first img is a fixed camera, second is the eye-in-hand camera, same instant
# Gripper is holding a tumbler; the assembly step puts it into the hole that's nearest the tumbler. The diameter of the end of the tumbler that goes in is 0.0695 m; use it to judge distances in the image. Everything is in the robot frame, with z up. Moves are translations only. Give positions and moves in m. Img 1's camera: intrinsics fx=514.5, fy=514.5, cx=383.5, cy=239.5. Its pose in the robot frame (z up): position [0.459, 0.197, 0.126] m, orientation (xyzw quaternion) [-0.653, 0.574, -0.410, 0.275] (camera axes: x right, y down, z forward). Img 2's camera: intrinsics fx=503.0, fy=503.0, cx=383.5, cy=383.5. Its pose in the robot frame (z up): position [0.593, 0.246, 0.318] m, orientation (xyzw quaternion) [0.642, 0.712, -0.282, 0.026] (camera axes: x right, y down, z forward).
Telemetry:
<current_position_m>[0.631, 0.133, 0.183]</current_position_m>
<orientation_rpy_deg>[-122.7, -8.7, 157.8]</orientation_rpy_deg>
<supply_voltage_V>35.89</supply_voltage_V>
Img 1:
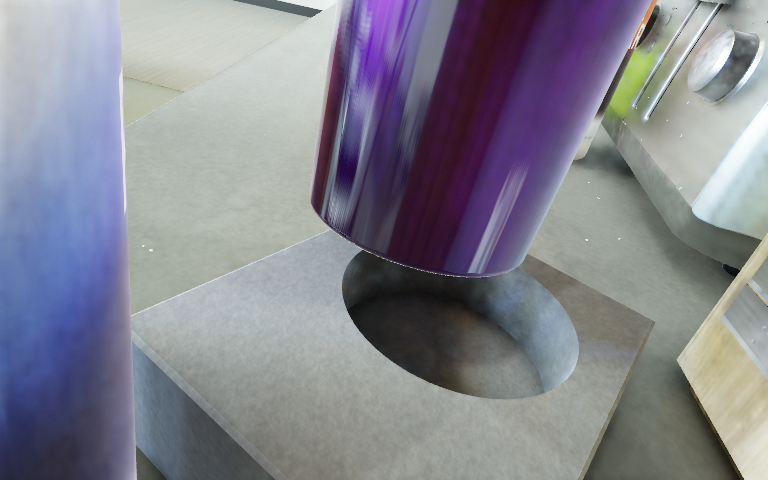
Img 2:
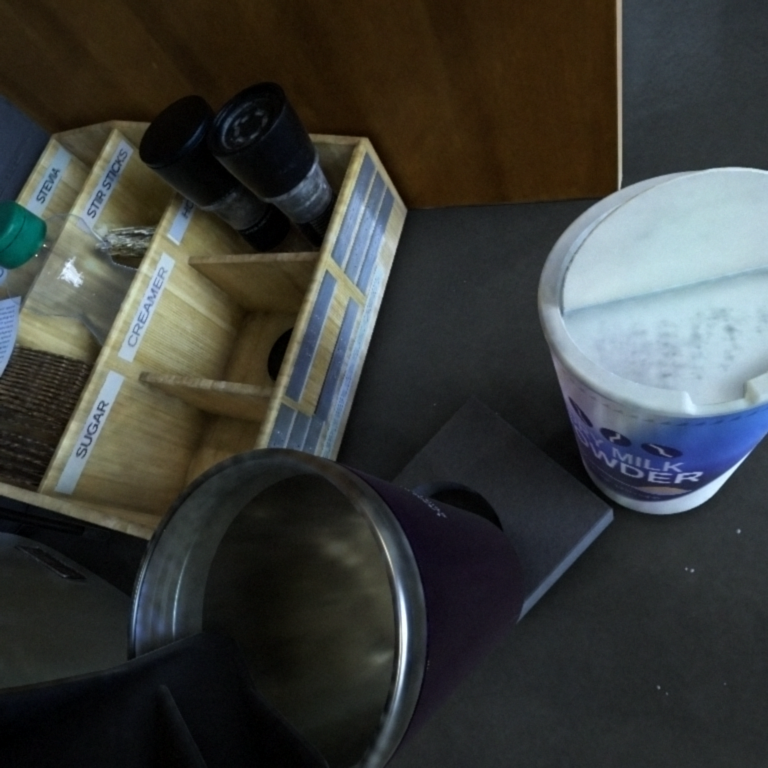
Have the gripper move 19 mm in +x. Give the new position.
[0.650, 0.133, 0.183]
